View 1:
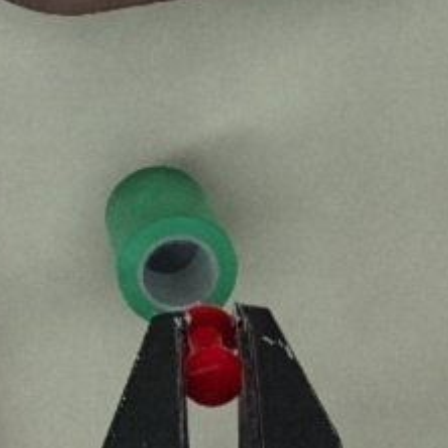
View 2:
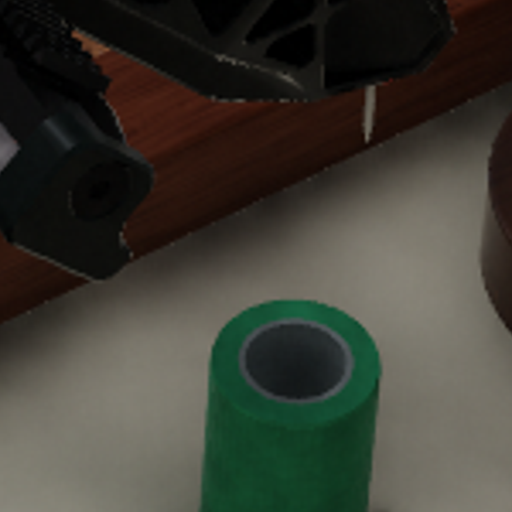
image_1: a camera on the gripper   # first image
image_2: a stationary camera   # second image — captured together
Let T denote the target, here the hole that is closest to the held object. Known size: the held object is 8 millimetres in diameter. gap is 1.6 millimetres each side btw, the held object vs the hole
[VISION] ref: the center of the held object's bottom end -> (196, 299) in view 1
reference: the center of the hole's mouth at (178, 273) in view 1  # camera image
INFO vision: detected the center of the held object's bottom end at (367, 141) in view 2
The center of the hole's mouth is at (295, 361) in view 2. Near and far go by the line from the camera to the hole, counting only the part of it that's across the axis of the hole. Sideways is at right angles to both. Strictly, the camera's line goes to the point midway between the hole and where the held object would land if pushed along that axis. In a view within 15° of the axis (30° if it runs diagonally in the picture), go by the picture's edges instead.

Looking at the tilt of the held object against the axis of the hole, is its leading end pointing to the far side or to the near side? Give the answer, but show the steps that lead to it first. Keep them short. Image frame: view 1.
If it were straight, the held object would be seen about 24° from end-on
It's seen about 22° from end-on
Its back end leans 24 - 22 = 2° to the near side, so its leading end points to the far side
Final answer: Far side
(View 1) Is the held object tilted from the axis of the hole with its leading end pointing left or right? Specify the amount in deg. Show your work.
Leading end at (196, 299)
20 mm back along its center line: (210, 365)
If it were straight, that would be at (223, 369)
The difference has a component of 11.2 px left
At about 9.13 px/mm, that's 11.2 / 9.13 = 1.2 mm
Its back end leans asin(1.2 / 20) = 3° that way, so its leading end points right
Final answer: 3° right
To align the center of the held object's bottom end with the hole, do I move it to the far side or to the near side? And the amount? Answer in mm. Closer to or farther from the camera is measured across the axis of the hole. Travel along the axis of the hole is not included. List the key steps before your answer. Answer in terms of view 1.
View 1: leading end at (196, 299), hole at (178, 273)
View 2: leading end at (367, 141), hole at (295, 361)
Let g be the gap along the axis, d the offset away from view 1's camera, and s the offset to the right in view 1
s ≈ 1.0 mm
In view 1 it looks 3.9 mm out along the axis: 0.38 g + 0.92 d - 0.01 s = 3.9
In view 2 it looks 23.8 mm out along the axis: 0.67 g - 0.59 d - 0.45 s = 23.8
Solving: g = 29.3 mm, d = -7.8 mm
Final answer: 7.8 mm to the far side
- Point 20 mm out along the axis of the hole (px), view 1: (198, 326)
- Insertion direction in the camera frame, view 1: [-0.10, -0.30, 0.95]
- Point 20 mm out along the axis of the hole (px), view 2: (306, 235)
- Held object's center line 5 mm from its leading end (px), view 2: (369, 106)
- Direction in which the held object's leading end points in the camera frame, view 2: [-0.02, 0.71, 0.70]
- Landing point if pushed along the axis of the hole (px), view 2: (349, 327)
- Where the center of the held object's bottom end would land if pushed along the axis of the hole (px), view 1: (167, 226)
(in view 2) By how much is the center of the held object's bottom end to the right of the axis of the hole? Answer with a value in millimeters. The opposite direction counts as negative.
5.5
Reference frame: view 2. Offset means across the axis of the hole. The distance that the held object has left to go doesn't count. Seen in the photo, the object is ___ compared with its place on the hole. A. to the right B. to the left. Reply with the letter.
A
